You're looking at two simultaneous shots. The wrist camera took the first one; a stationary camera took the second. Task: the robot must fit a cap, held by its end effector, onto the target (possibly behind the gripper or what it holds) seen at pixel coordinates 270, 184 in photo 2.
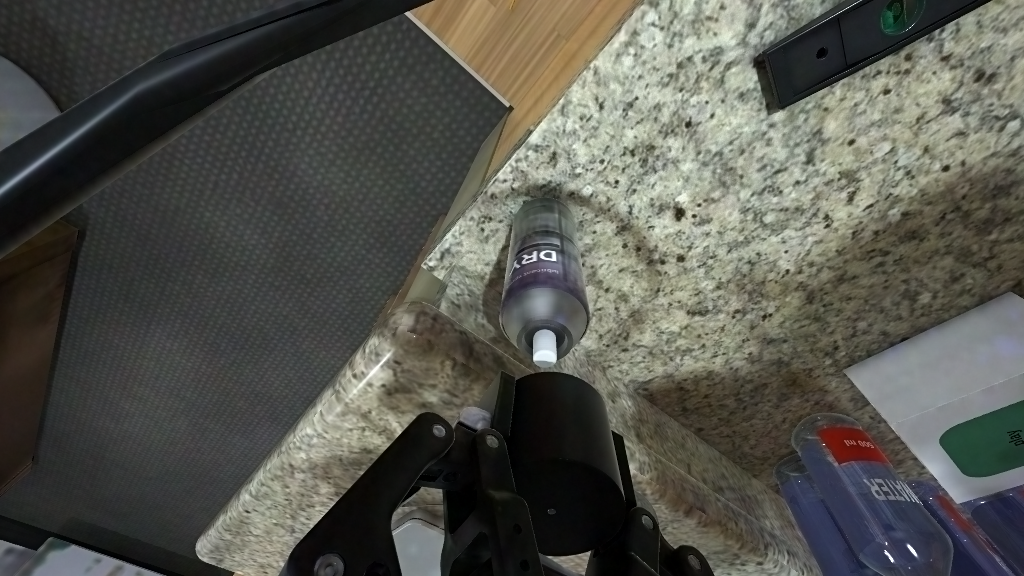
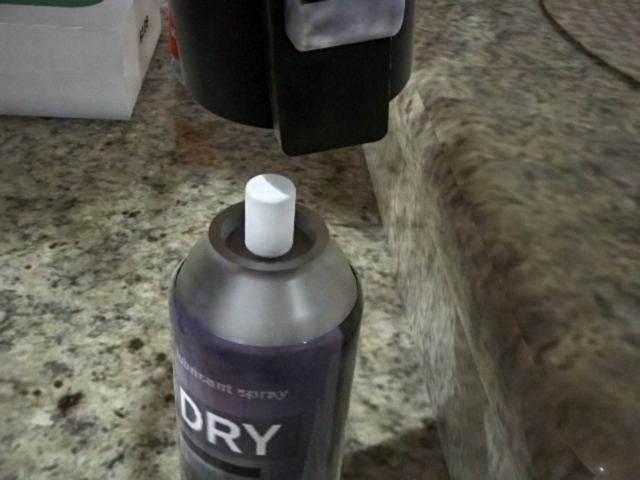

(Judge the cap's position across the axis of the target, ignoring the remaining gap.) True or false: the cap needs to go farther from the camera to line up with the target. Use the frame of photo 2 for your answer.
False
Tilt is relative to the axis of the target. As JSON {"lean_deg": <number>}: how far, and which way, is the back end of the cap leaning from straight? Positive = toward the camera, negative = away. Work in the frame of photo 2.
{"lean_deg": 7}
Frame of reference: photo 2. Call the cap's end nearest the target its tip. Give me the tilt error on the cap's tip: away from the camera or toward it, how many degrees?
Away from the camera, 7°
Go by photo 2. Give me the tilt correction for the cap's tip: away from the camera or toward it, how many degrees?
Toward the camera, 7°
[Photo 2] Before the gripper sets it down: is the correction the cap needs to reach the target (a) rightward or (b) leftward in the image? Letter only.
b
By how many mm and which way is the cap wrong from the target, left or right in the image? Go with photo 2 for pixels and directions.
4.9 mm right
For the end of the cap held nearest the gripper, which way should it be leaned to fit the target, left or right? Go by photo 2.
right
